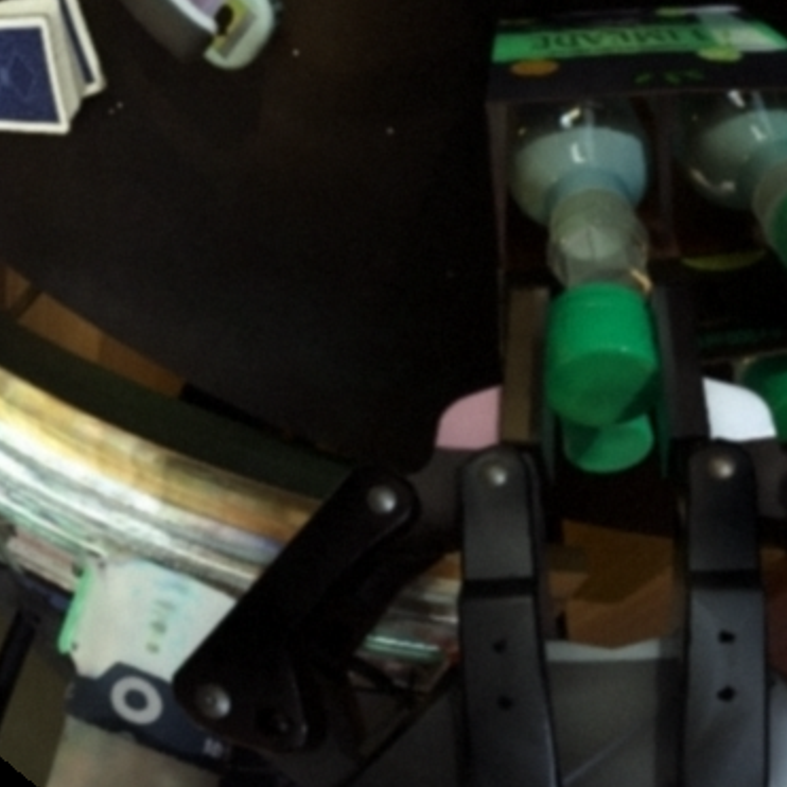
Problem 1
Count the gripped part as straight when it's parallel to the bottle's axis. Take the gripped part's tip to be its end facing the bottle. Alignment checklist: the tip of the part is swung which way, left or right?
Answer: right

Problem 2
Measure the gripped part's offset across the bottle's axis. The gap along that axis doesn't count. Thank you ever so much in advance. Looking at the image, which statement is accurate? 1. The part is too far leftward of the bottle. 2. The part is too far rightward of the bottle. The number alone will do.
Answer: 1

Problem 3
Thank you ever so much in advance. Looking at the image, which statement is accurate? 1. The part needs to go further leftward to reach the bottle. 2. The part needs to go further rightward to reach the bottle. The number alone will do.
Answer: 2

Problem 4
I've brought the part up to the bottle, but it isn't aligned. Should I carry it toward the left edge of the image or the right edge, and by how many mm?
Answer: The right edge, 3.6 mm
